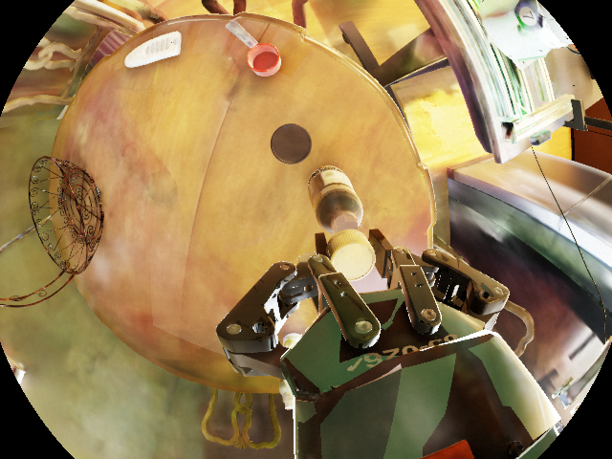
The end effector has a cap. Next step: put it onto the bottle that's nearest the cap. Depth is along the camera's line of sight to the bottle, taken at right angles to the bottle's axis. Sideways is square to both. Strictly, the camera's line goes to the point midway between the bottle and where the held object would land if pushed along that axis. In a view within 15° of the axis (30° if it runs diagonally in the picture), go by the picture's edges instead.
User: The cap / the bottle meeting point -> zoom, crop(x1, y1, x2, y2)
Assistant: crop(280, 190, 390, 300)
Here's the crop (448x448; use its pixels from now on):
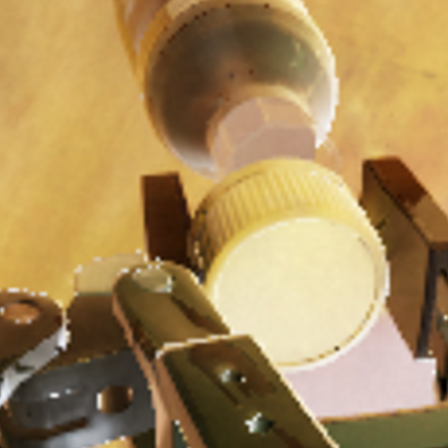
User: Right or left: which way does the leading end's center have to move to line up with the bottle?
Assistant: Right
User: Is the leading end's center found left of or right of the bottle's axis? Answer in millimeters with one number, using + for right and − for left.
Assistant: -6
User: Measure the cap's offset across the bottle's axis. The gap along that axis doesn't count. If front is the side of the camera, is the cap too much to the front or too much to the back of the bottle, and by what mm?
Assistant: Too much to the front, 8 mm.
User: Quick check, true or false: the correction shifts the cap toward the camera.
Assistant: False
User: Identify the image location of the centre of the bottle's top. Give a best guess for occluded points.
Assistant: (282, 176)
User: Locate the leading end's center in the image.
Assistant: (275, 241)
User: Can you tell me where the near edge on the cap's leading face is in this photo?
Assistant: (243, 165)
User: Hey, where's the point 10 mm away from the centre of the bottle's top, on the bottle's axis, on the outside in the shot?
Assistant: (291, 196)
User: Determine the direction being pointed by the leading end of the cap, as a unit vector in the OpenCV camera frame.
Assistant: [-0.03, -0.39, 0.92]
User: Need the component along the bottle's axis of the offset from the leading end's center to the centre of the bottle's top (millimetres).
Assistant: 38 mm
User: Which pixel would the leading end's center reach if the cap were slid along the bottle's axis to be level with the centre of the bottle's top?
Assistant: (244, 158)
